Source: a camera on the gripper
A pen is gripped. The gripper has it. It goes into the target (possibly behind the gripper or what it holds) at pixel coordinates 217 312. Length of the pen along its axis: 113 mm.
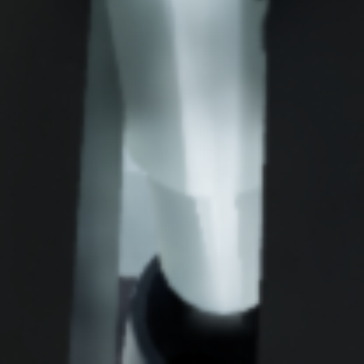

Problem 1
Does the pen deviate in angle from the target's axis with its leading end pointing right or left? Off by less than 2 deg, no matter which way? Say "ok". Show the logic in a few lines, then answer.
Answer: Leading end at (224, 248)
30 mm back along its center line: (210, 79)
If it were straight, that would be at (260, 81)
The difference has a component of 49.1 px left
At about 17.25 px/mm, that's 49.1 / 17.25 = 2.8 mm
Its back end leans asin(2.8 / 30) = 5° that way, so its leading end points right
Answer: right

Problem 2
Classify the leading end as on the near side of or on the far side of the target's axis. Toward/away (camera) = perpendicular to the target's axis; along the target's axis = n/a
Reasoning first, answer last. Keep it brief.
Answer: Leading end at (224, 248), target at (217, 312)
Gap along the axis ≈ 8.9 mm
Pushed straight in, it lands at (215, 289)
Its miss has a component of 21.7 px to the far side
Scale that way ≈ 13.78 px/mm
Offset = 21.7 / 13.78 = 1.6 mm
Answer: far side
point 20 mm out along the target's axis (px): (238, 217)
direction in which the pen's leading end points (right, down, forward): [0.06, 0.52, 0.85]
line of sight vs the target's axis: 18 deg
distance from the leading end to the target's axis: 1.7 mm
